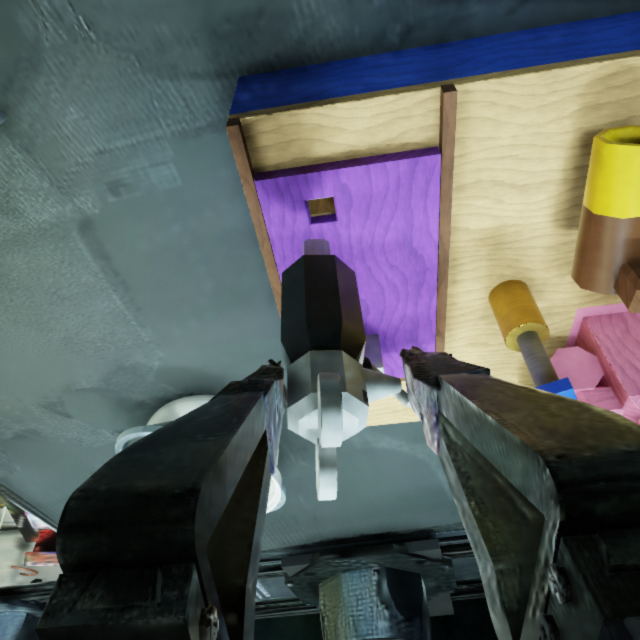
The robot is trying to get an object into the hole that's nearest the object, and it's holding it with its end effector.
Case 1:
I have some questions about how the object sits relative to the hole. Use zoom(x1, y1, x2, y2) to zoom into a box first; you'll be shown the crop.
zoom(240, 140, 400, 300)
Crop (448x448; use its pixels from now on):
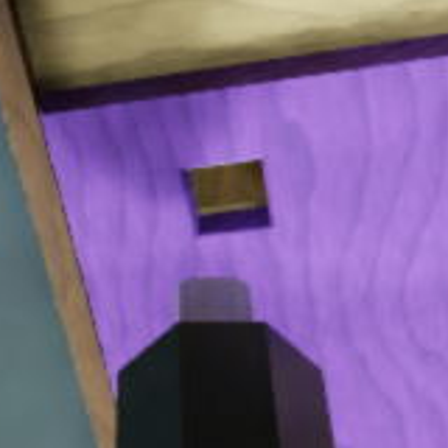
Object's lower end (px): (211, 297)
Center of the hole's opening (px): (229, 199)
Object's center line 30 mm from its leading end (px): (221, 432)
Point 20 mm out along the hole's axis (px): (232, 279)
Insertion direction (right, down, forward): [-0.02, -0.71, 0.71]
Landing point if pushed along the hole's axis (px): (209, 229)

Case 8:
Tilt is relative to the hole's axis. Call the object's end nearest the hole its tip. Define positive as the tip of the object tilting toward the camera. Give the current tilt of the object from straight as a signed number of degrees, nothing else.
-2

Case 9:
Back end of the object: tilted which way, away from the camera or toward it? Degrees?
Toward the camera, 2°

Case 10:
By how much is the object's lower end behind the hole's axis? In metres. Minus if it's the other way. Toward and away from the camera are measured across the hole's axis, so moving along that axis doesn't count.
0.0050

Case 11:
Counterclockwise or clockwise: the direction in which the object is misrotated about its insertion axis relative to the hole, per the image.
clockwise

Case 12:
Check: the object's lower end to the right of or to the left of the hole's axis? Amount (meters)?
Left, 0.0031 m

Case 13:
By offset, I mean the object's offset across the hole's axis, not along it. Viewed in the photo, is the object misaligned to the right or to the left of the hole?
Left
